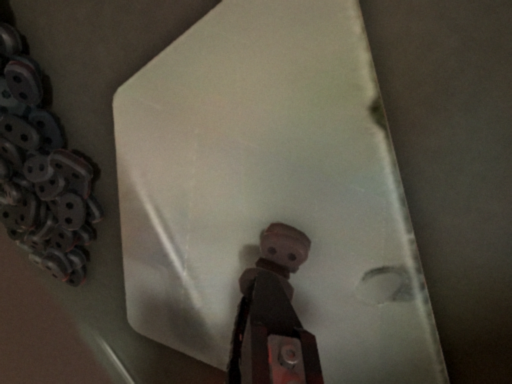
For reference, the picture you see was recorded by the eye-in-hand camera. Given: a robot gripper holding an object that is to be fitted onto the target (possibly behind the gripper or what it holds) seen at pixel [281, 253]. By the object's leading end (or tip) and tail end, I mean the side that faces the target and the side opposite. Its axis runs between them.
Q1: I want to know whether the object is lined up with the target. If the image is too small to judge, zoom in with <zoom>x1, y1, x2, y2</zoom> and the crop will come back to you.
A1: <zoom>220, 220, 340, 340</zoom>
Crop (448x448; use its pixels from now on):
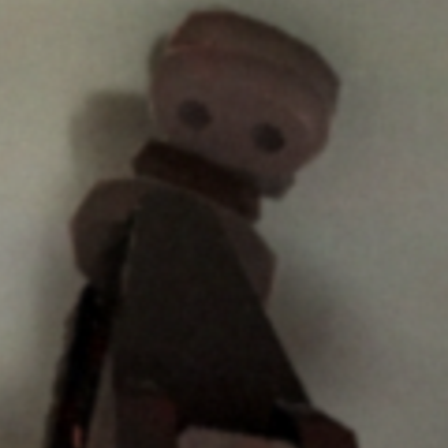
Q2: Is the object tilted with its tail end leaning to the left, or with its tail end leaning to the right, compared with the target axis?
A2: right
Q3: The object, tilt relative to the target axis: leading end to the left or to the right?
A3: left
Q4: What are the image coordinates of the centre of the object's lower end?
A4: [180, 232]
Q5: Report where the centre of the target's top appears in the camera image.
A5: [229, 126]
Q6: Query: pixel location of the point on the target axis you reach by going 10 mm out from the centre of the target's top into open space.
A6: [203, 179]
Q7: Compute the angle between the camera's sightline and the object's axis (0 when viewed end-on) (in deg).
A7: 44
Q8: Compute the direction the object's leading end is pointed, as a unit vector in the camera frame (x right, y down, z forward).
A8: [0.29, -0.47, 0.83]
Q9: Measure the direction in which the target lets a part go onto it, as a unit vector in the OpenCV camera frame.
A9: [0.35, -0.46, 0.82]
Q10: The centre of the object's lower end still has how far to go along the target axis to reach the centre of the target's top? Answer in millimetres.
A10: 19 mm
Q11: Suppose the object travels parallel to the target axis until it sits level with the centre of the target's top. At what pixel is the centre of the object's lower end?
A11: [231, 128]
